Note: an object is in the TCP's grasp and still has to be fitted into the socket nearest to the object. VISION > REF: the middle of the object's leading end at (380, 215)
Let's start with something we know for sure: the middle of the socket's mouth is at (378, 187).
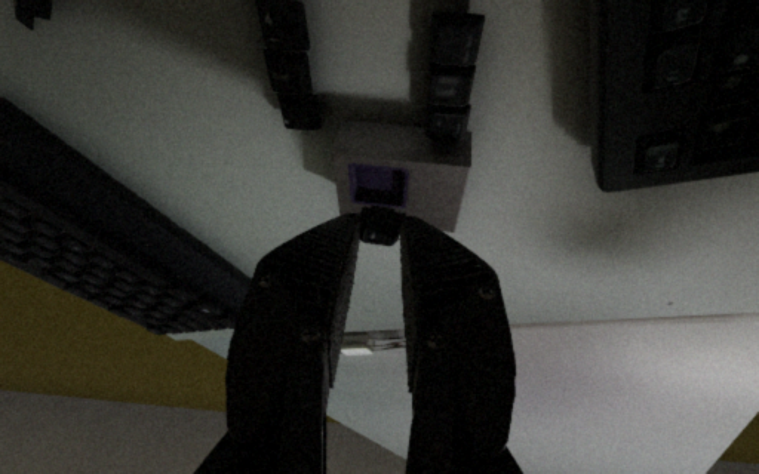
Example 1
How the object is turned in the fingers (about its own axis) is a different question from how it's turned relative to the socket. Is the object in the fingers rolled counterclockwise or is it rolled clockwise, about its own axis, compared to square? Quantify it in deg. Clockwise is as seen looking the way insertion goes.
Clockwise, 9 degrees
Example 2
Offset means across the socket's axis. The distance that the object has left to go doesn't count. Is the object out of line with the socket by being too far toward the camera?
Yes
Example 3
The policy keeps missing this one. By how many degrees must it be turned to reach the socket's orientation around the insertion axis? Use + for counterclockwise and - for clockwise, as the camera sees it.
10°
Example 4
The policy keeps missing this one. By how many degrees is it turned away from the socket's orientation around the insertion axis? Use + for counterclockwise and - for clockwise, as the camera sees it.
-10°
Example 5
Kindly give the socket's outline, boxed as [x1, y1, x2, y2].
[351, 165, 405, 206]
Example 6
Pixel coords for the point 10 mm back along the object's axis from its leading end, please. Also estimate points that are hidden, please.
(380, 233)
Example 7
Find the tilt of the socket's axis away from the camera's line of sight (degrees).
48 degrees
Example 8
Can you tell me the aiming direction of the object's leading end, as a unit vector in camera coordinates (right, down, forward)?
[0.03, -0.77, 0.64]
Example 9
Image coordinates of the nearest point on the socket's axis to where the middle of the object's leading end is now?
(371, 224)
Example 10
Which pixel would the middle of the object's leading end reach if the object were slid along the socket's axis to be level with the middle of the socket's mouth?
(387, 176)
